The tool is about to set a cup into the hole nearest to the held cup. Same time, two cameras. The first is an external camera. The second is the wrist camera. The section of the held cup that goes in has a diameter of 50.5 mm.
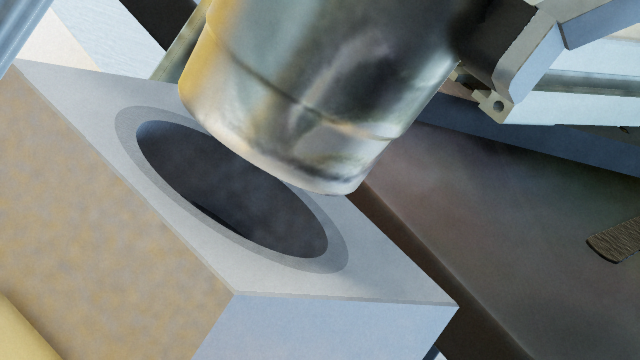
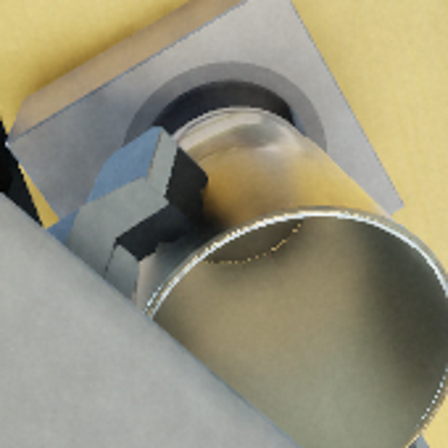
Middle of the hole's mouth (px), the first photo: (232, 188)
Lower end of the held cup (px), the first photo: (263, 140)
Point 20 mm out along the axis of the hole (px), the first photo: (278, 118)
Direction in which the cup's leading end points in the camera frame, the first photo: [-0.51, 0.82, 0.26]
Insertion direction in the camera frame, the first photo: [-0.53, 0.79, 0.30]
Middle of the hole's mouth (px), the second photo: (226, 163)
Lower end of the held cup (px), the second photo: (233, 183)
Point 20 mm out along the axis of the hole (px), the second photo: (237, 192)
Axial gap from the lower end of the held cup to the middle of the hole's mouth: 0.0136 m
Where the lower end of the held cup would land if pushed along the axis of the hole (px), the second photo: (225, 164)
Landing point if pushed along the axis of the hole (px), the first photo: (233, 187)
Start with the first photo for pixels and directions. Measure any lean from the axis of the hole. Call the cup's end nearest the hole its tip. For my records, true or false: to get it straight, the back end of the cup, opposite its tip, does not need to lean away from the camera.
True
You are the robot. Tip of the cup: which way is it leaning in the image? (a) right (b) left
a
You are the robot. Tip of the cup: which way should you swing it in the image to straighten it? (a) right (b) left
b
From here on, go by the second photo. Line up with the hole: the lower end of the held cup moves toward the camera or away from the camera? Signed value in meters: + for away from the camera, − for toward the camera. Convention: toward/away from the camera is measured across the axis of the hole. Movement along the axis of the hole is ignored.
-0.0004
